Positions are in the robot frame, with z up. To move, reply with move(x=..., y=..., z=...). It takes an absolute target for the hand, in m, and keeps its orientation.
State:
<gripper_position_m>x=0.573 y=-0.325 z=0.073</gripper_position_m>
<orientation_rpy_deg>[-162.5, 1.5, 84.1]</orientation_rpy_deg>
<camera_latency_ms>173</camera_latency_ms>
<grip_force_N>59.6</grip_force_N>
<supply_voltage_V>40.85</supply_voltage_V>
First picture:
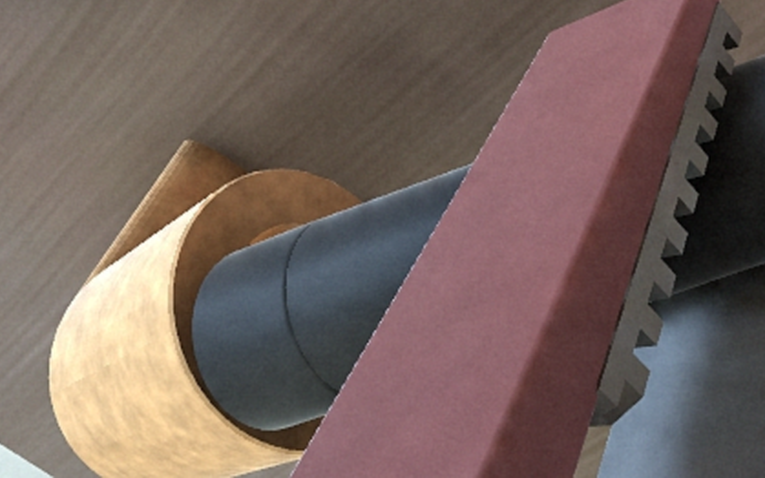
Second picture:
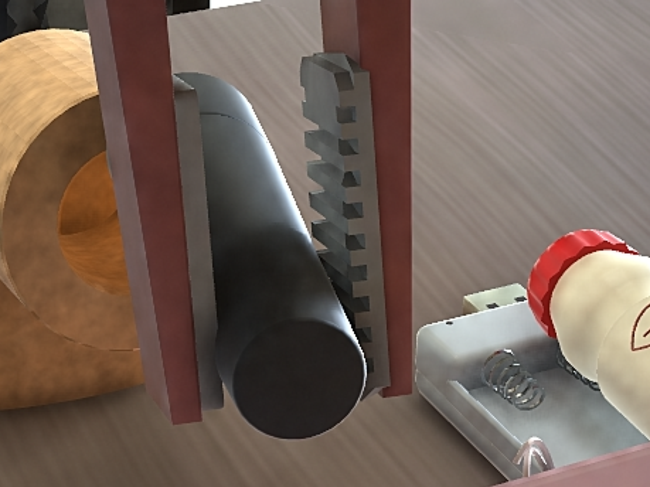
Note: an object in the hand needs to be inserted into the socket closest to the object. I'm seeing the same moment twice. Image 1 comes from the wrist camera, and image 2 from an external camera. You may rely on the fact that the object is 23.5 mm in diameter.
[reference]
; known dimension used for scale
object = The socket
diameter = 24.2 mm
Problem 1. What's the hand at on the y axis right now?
-0.325 m
